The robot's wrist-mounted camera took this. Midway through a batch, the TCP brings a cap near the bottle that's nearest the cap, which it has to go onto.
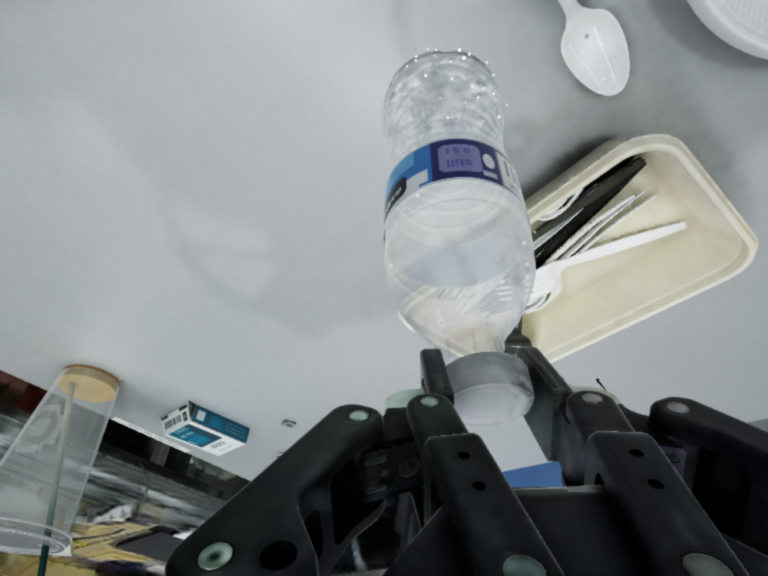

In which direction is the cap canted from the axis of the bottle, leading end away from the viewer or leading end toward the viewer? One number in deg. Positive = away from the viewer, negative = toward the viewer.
-1
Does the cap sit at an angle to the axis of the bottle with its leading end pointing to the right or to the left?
Left
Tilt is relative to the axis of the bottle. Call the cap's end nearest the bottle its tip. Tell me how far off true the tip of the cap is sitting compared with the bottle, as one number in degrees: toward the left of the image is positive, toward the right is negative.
2°
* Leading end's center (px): (482, 374)
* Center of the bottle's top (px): (471, 371)
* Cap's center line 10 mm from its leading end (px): (487, 401)
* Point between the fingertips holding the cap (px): (477, 373)
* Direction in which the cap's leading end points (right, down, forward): [-0.02, -0.75, 0.66]
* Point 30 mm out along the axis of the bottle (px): (481, 458)
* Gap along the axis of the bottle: 2 mm
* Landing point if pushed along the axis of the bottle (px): (482, 370)
